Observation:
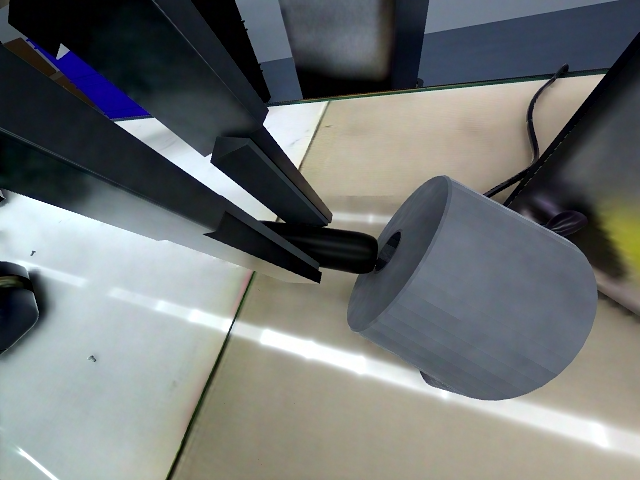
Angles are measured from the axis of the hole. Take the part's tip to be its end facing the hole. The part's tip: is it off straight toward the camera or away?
Toward, by 4°.
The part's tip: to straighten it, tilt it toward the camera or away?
Away, by 4°.
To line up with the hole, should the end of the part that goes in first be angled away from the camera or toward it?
away
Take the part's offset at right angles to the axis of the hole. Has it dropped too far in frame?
Yes
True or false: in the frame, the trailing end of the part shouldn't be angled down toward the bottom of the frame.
True
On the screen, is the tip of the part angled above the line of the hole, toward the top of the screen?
Yes
